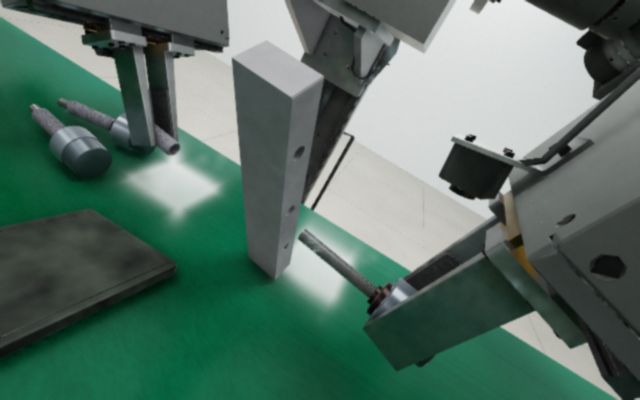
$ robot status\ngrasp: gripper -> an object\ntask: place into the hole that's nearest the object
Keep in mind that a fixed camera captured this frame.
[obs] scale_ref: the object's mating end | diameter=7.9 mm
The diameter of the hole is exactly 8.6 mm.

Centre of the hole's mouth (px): (290,210)
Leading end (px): (302,234)
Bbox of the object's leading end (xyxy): [297, 228, 306, 239]
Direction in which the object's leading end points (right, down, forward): [-0.76, -0.59, 0.27]
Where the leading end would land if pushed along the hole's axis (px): (283,219)
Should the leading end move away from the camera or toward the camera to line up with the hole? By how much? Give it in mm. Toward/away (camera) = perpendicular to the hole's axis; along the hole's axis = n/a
Away, 0.7 mm
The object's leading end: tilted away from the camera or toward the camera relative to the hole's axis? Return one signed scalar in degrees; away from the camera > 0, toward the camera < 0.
+1
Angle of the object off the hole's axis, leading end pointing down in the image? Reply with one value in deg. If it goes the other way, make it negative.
-1
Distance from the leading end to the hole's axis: 7.0 mm
